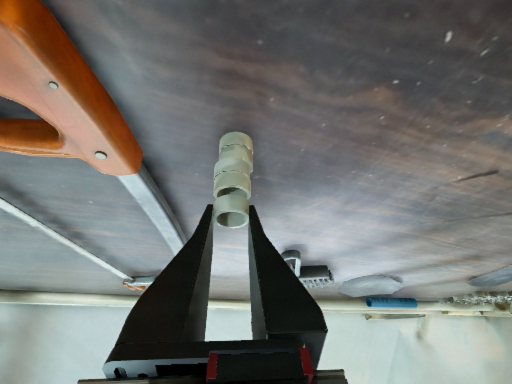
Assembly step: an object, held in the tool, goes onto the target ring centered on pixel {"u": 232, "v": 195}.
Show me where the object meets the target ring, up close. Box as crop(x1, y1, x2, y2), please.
crop(180, 160, 280, 260)
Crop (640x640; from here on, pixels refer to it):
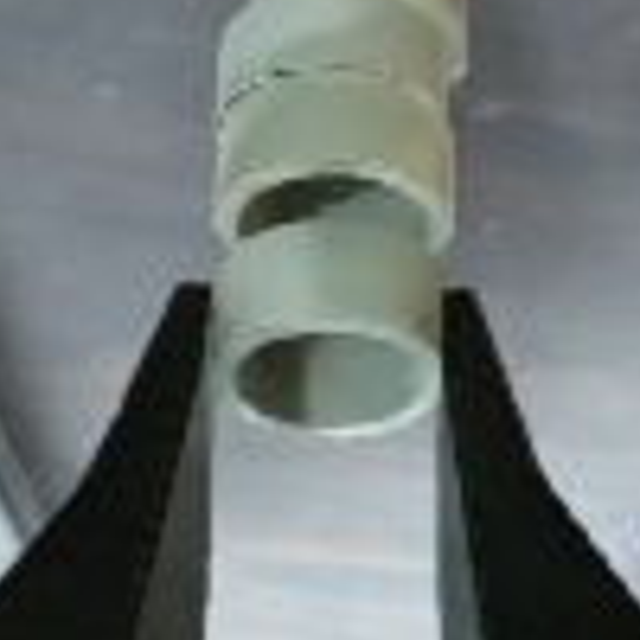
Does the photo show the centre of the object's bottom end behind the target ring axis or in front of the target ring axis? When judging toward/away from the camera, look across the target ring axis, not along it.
behind
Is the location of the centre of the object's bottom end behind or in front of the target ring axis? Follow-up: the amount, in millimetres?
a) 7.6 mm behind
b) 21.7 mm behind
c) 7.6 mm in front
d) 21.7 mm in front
a
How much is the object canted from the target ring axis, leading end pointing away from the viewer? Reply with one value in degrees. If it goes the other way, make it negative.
3
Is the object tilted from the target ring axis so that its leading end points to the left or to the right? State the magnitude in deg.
0°
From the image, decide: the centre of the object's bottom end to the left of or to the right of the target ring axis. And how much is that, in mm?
0.1 mm left
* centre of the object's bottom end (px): [332, 284]
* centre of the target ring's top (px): [334, 228]
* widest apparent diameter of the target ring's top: 237 px
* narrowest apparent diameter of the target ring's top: 125 px
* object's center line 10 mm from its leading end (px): [329, 378]
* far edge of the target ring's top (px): [333, 288]
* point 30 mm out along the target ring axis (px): [328, 548]
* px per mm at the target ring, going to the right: 11.3
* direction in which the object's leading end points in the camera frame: [-0.03, -0.81, 0.58]
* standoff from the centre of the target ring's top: 1.3 mm
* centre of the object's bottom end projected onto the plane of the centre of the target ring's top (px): [332, 271]
